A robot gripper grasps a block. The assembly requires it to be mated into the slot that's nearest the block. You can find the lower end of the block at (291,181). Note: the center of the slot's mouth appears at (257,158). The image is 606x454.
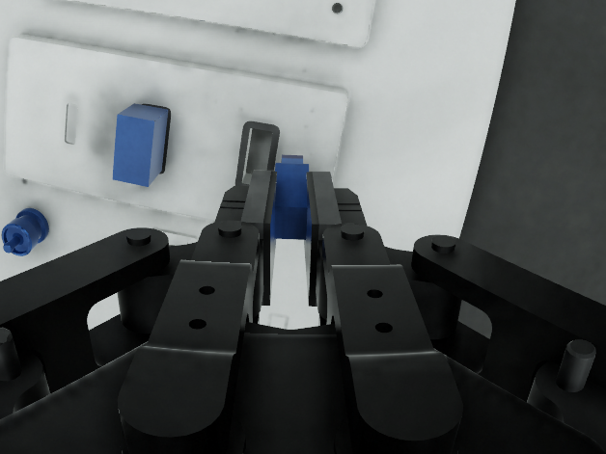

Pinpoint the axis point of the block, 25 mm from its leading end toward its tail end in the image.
(290,221)

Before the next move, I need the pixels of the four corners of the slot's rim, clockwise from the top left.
(249,127), (273,131), (264,188), (241,183)

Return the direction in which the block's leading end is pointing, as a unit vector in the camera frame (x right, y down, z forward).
[-0.02, -0.26, 0.97]

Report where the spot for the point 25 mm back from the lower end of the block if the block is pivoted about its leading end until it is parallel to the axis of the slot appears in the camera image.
(287,214)

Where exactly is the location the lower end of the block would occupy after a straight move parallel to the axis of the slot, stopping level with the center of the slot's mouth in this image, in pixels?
(292,171)

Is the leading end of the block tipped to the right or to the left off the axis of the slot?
left

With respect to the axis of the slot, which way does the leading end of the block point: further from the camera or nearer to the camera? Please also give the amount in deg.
nearer, 3.9°

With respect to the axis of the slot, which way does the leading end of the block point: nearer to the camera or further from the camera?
nearer

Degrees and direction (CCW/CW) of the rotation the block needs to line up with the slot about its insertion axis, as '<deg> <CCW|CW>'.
7.0 CW

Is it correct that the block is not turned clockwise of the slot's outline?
Yes

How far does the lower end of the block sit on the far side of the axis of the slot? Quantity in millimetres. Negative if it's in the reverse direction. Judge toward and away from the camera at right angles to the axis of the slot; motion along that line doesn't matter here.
1.9

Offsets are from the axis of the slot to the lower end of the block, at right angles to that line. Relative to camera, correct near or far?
Near
